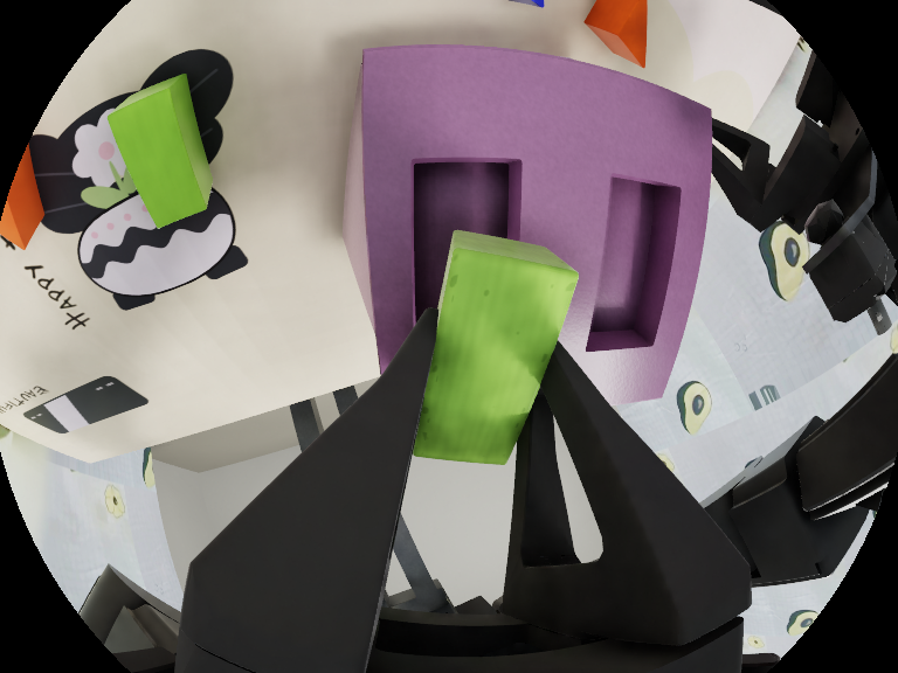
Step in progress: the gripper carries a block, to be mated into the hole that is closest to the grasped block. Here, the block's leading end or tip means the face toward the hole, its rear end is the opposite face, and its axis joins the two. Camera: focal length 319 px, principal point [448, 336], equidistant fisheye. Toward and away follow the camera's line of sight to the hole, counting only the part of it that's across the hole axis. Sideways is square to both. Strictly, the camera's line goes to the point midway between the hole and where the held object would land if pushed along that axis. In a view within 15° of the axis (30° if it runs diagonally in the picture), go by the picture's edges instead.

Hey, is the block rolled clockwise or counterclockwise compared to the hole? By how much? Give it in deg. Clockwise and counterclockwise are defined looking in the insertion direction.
Clockwise, 10 degrees
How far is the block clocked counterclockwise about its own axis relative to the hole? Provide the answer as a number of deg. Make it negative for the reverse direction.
-10
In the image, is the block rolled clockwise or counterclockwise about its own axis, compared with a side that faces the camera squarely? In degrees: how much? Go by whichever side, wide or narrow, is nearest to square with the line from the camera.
Clockwise, 20 degrees
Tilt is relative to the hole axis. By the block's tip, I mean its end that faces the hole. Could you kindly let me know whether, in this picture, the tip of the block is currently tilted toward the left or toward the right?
The tip is tilted toward the right.
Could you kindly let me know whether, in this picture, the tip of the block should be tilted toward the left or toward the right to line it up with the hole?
The tip should be tilted toward the left.
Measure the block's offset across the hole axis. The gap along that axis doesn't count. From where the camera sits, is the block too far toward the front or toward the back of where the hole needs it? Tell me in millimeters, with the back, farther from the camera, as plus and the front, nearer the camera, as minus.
+19.7 mm
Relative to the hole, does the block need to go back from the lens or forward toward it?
Forward toward the lens, 19.7 mm.
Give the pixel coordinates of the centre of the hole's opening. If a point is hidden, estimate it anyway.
[464, 264]
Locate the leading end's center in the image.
[477, 331]
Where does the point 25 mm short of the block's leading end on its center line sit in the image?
[484, 376]
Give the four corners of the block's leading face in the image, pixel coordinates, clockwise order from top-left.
[450, 226], [546, 246], [496, 410], [420, 399]
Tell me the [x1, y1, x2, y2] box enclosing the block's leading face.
[420, 226, 546, 410]
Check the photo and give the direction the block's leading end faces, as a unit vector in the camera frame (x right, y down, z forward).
[0.01, -0.46, 0.89]
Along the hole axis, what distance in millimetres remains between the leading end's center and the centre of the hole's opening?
Hard to tell when looking along the axis: about 5 to 16 mm. A side view would settle it.
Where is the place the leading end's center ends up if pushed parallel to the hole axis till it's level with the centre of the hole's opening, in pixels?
[474, 321]
